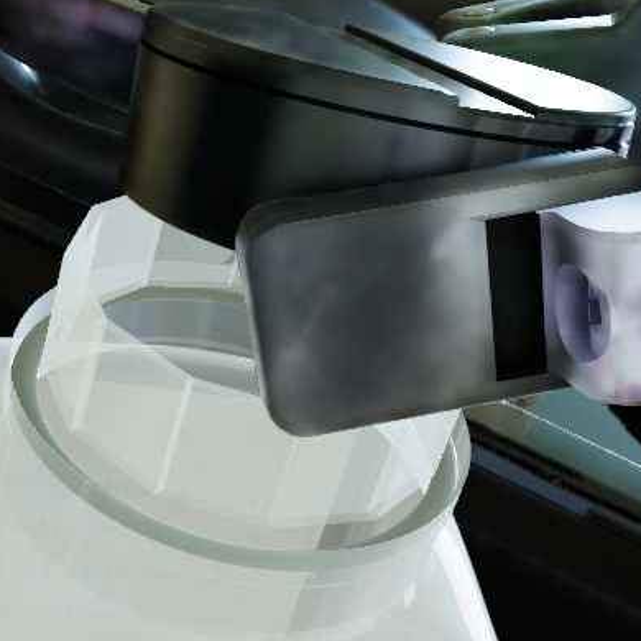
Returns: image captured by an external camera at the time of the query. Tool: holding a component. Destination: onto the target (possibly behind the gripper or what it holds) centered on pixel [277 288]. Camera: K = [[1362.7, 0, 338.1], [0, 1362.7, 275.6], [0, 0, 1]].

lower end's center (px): [358, 220]
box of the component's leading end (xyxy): [118, 156, 596, 302]
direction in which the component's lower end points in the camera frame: [-0.20, 0.95, 0.26]
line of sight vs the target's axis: 61 deg
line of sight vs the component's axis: 77 deg
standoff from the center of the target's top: 9.6 mm
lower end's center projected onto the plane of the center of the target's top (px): [335, 290]
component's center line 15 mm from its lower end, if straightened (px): [397, 102]
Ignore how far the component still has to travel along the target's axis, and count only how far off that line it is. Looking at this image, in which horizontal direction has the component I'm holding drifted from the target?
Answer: To the right.
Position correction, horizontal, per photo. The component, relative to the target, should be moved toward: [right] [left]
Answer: Left
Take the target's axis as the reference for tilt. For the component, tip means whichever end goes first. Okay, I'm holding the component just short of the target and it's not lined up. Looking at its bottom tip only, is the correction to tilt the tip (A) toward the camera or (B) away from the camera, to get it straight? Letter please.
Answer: B
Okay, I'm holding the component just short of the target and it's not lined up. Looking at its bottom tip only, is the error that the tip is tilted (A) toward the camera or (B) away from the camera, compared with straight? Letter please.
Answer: A
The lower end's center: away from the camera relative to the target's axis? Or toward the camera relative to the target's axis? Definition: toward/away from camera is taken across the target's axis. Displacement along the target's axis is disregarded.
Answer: away
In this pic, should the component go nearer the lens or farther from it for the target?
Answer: Nearer
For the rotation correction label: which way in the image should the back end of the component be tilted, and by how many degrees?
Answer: Right, 6°
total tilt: 14 deg
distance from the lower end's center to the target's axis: 7.4 mm
